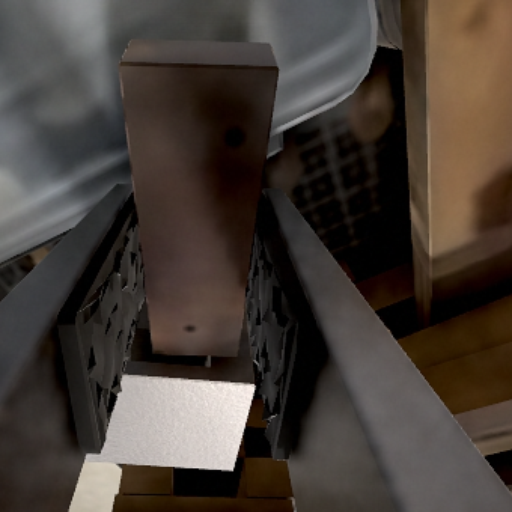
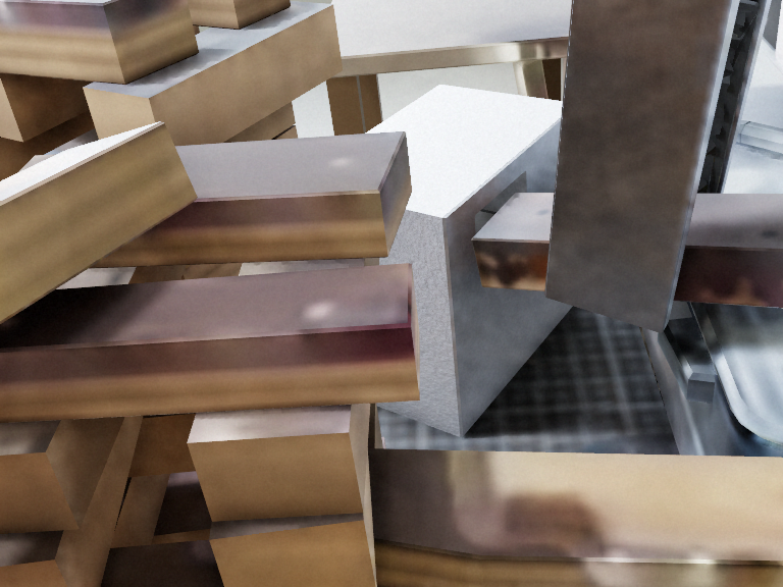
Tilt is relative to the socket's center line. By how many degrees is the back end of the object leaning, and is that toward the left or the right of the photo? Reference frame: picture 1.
4°, toward the left.

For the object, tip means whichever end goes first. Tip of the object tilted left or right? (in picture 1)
Right

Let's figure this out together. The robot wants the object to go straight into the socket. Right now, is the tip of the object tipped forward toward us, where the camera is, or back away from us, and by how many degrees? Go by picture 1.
Back away from us, 9 degrees.

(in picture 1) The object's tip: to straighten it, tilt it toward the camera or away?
Toward, by 9°.

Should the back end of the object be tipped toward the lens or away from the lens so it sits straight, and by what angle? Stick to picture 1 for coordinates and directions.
Away from the lens, 9°

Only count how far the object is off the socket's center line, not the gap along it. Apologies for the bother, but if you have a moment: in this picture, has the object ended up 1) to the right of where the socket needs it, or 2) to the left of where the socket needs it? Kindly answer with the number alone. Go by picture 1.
1

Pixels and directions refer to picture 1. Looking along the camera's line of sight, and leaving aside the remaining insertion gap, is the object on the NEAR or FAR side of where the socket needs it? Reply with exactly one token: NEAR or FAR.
FAR

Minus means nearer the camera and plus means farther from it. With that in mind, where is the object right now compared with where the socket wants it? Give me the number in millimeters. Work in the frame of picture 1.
+1 mm
